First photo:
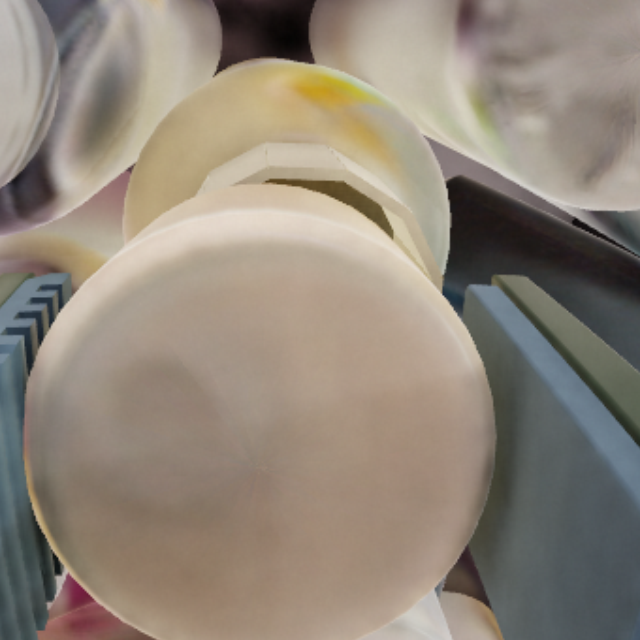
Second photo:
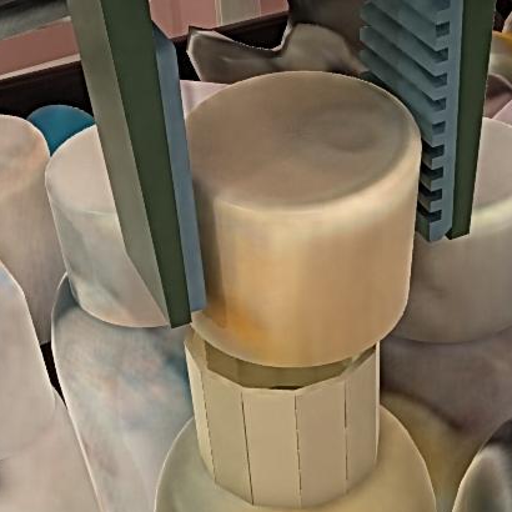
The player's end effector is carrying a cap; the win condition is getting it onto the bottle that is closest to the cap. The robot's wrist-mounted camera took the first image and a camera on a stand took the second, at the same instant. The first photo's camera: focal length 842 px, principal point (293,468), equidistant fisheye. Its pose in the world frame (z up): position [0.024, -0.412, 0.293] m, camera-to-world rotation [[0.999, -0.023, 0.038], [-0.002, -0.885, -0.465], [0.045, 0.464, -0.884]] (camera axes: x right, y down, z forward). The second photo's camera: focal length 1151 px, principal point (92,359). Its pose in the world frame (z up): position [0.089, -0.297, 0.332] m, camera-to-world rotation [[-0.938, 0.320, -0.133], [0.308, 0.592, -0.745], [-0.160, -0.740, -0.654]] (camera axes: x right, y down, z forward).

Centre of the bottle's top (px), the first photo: (301,308)
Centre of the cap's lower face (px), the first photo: (262,358)
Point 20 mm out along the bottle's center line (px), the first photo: (312,369)
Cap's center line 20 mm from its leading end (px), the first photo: (263,416)
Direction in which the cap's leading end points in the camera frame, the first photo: [-0.04, -0.39, 0.92]
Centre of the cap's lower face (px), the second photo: (292,287)
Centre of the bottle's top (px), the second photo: (280,329)
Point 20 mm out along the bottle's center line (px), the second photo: (274,236)
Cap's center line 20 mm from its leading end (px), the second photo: (291,198)
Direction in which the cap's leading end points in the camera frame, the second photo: [0.13, 0.69, 0.71]
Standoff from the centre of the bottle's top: 4 mm
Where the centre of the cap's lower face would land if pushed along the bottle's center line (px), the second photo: (293,306)
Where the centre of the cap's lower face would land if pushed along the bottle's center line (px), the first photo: (262,345)
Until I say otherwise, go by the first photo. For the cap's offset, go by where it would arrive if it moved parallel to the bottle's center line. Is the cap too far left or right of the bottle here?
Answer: left
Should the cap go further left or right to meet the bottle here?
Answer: right
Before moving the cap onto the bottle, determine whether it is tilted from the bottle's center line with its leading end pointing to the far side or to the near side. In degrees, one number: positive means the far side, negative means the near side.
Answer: 5
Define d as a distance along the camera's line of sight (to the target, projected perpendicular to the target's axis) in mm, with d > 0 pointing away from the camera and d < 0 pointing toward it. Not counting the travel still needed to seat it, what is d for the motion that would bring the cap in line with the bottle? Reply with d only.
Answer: -4
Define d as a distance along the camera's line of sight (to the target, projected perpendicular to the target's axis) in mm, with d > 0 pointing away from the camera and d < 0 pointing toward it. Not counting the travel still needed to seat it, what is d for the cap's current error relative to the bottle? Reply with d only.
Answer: 4
